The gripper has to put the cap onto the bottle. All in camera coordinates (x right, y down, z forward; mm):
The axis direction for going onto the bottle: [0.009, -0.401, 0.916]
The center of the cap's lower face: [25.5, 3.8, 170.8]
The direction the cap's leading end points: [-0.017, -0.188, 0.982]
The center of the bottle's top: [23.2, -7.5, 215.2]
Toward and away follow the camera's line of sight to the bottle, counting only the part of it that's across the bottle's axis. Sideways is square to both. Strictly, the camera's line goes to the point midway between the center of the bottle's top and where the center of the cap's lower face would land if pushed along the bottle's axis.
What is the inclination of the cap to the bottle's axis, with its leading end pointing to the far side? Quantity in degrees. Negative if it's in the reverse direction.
12
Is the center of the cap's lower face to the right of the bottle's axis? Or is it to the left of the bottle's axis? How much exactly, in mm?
Right, 5 mm
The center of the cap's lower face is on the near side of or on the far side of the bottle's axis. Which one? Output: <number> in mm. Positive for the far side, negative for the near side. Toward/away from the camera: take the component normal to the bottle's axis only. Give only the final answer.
-6
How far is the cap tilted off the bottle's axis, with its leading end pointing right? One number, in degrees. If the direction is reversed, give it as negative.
-5
